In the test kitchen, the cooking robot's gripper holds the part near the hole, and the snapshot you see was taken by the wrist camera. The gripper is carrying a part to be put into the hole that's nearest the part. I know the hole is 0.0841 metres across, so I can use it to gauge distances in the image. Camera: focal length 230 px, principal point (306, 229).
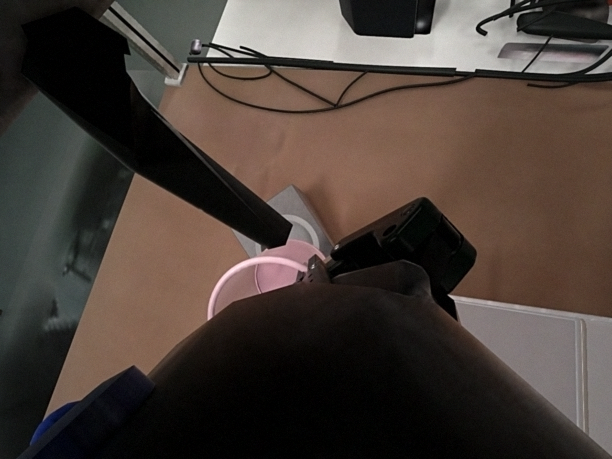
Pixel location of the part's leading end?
(292, 276)
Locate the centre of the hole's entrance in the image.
(286, 247)
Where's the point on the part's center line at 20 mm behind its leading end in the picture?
(290, 282)
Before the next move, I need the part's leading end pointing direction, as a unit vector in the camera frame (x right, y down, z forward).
[0.09, -0.13, 0.99]
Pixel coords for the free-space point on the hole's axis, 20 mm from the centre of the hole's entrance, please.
(283, 249)
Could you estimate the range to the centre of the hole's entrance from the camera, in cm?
36.2 cm
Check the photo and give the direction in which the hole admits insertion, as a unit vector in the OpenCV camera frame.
[0.13, -0.08, 0.99]
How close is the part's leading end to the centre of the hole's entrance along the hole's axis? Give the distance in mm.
Can't tell exactly at this size: probably 97 to 134 mm. A closer look would help.
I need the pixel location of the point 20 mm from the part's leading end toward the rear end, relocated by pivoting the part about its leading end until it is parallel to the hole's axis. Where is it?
(289, 281)
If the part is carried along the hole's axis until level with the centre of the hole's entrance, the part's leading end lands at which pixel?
(306, 256)
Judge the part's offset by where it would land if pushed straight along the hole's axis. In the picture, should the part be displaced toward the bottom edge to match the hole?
No
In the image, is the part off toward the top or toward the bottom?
Bottom
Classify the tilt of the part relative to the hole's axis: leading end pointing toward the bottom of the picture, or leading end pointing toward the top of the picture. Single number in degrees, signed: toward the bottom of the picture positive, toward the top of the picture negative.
-3
